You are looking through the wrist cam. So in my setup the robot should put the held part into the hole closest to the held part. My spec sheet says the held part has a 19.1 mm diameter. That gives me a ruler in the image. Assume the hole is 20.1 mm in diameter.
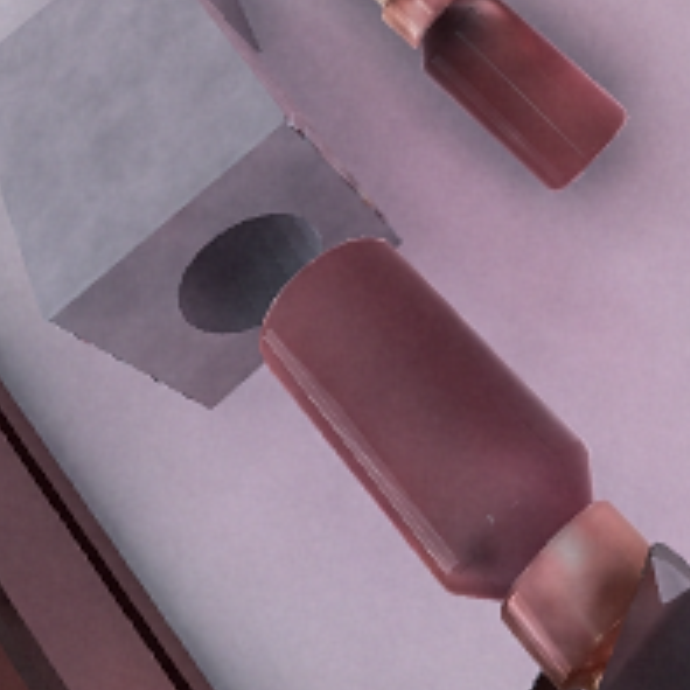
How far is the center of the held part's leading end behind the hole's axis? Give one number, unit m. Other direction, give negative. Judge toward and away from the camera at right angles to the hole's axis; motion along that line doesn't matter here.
-0.0097

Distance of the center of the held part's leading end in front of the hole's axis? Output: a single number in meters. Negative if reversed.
0.0097

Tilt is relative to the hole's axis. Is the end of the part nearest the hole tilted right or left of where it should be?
left

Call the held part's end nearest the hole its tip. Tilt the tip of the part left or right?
Right

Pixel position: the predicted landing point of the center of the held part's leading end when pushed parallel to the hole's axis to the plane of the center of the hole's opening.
(265, 207)

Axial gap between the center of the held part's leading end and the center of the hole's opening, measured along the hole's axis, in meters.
0.0160 m

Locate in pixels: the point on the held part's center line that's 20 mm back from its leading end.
(439, 426)

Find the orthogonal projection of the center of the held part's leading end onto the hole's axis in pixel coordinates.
(305, 364)

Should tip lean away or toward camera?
away

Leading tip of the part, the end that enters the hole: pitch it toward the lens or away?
Away

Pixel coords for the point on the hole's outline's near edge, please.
(224, 230)

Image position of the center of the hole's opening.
(253, 275)

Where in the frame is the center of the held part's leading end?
(321, 293)

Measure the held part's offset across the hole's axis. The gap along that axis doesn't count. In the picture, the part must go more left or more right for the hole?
More left
